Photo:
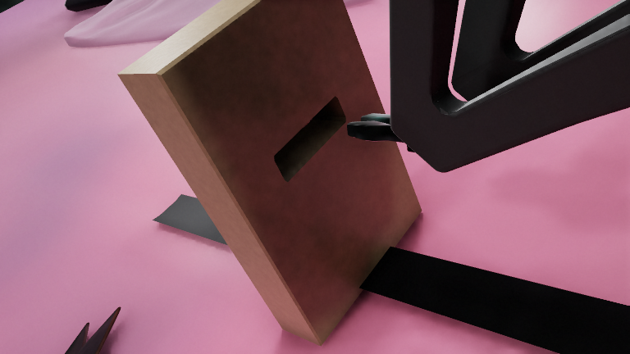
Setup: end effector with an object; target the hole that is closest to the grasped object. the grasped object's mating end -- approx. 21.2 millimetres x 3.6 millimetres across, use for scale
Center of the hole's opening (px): (312, 137)
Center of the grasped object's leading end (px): (364, 121)
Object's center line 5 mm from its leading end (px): (381, 122)
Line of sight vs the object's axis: 50°
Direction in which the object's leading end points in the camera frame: [-0.71, -0.13, 0.69]
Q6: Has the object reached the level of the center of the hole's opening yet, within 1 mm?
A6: No
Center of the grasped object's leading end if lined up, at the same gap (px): (339, 140)
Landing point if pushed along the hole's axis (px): (337, 119)
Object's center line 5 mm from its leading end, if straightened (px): (381, 122)
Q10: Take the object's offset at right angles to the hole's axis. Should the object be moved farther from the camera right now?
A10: No
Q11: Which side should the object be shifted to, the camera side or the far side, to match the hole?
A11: The camera side, 9 mm.
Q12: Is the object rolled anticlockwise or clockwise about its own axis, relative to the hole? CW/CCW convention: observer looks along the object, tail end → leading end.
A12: Clockwise
